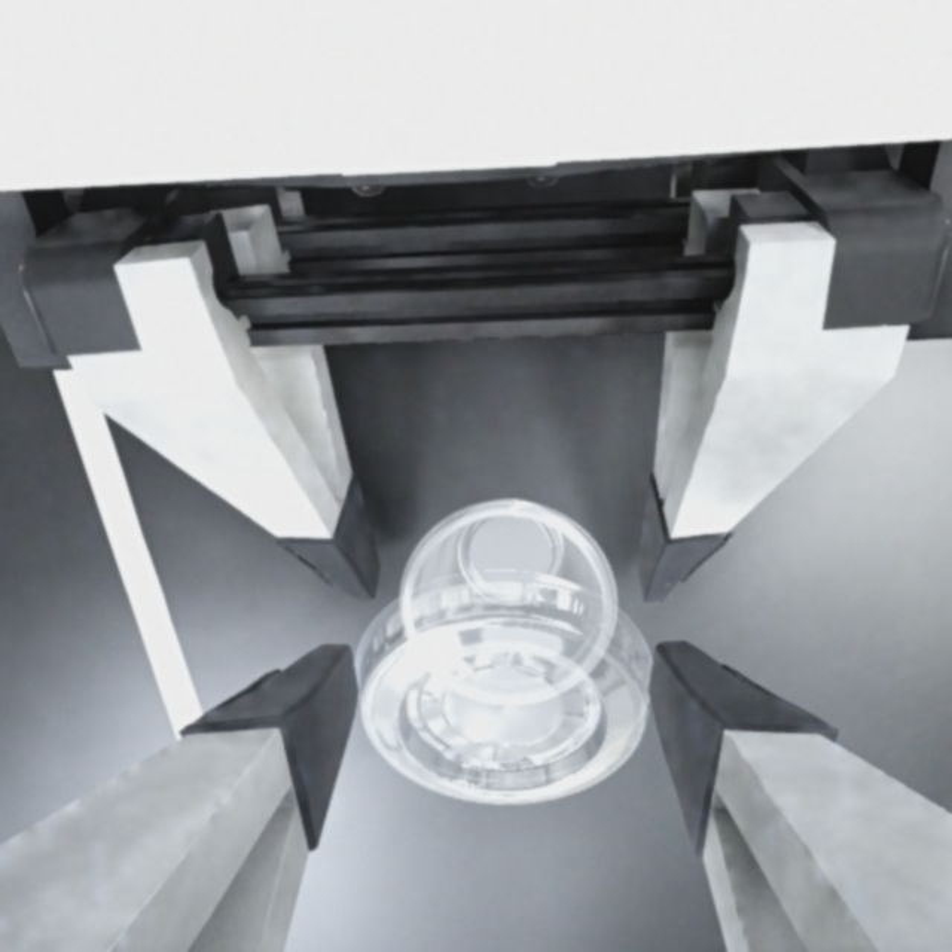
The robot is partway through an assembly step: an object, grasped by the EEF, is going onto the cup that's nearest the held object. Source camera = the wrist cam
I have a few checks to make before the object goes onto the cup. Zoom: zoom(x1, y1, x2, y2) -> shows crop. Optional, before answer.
zoom(190, 380, 750, 940)
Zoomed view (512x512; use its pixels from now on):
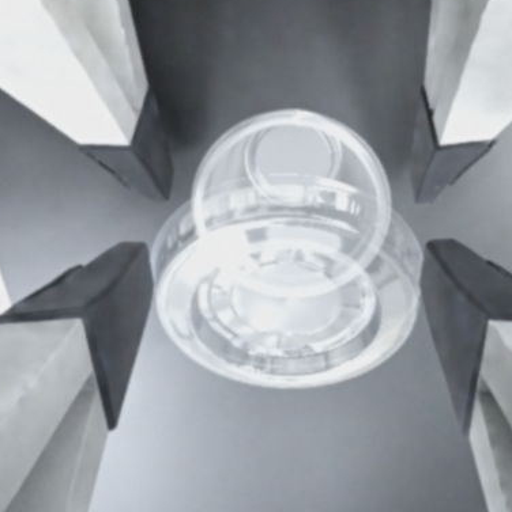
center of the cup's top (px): [290, 208]
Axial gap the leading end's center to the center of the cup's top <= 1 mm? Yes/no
no
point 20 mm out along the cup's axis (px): [288, 249]
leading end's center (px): [285, 278]
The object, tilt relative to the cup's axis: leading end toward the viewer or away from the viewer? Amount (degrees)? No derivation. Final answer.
toward, 21°
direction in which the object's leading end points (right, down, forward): [0.04, -0.55, 0.83]
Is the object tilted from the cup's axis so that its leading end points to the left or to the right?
left
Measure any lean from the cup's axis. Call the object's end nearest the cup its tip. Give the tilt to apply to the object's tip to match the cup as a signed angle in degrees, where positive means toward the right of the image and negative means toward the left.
+2°
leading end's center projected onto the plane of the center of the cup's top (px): [289, 205]
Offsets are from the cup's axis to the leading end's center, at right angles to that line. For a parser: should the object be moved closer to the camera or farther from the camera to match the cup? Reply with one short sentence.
It should be moved farther from the camera.
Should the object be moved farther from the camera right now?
Yes
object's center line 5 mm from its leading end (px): [285, 301]
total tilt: 21°
